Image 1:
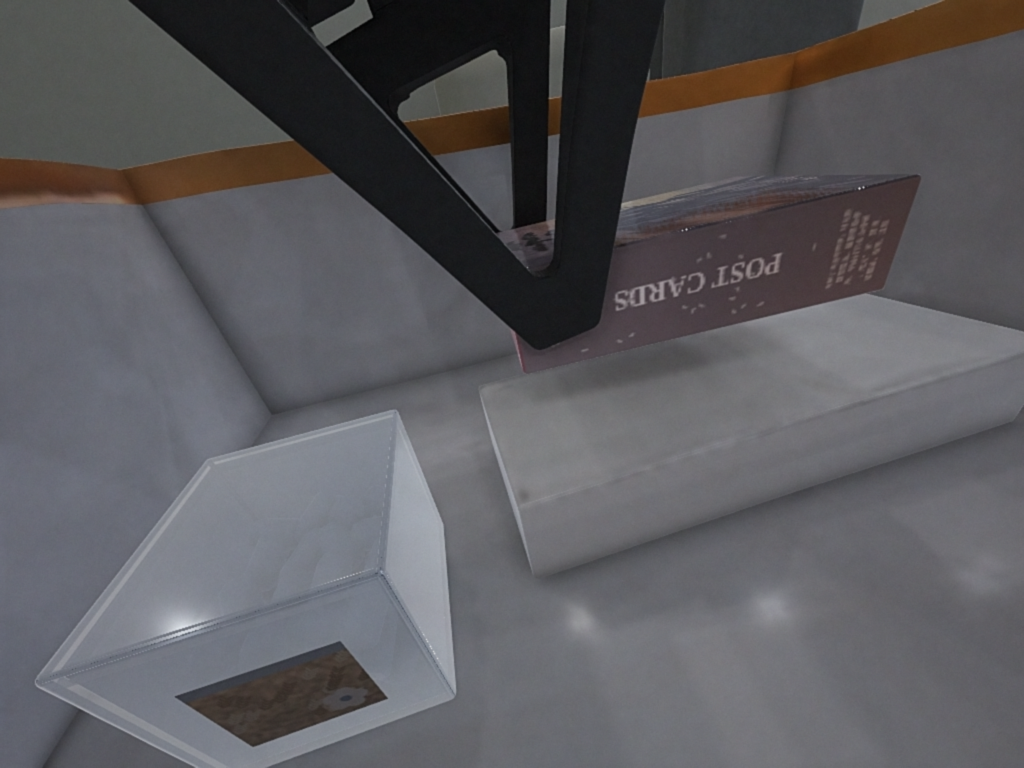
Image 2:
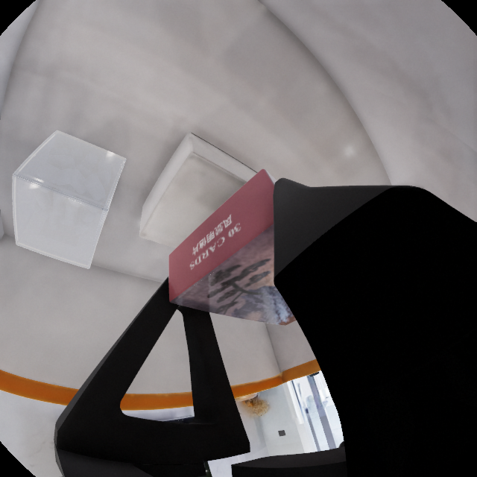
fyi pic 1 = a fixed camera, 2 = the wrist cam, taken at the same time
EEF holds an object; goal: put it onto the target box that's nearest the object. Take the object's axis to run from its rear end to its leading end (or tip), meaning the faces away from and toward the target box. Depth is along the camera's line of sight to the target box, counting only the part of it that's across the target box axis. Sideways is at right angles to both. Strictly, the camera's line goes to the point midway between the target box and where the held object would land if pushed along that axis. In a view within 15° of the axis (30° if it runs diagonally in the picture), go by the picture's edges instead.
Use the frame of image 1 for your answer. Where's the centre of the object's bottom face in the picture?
(650, 299)
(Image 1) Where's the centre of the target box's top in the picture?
(731, 364)
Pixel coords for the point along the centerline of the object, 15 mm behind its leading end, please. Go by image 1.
(650, 245)
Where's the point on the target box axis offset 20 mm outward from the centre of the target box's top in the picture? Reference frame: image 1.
(741, 299)
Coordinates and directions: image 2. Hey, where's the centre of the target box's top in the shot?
(268, 244)
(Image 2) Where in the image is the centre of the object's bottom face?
(271, 253)
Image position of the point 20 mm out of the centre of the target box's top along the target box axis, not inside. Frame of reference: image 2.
(279, 270)
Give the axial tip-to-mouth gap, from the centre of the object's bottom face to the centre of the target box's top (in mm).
21.7
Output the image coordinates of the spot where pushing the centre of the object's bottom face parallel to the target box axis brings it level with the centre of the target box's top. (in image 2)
(259, 223)
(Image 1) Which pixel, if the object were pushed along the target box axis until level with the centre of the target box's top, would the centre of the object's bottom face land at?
(648, 365)
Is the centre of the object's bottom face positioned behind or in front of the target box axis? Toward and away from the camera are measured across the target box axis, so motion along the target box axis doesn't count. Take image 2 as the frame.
in front
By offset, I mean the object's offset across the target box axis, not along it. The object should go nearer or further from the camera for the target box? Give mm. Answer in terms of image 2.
Further, 22.8 mm.
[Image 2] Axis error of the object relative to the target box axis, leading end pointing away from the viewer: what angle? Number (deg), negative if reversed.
+2
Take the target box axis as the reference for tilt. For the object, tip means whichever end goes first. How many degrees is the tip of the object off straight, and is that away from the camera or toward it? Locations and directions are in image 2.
2°, away from the camera
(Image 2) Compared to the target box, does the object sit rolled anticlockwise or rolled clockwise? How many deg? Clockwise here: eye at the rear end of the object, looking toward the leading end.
7° clockwise
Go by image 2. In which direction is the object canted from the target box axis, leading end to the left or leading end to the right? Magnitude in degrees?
1° right
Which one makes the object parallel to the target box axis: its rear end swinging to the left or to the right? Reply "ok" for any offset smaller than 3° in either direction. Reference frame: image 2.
ok
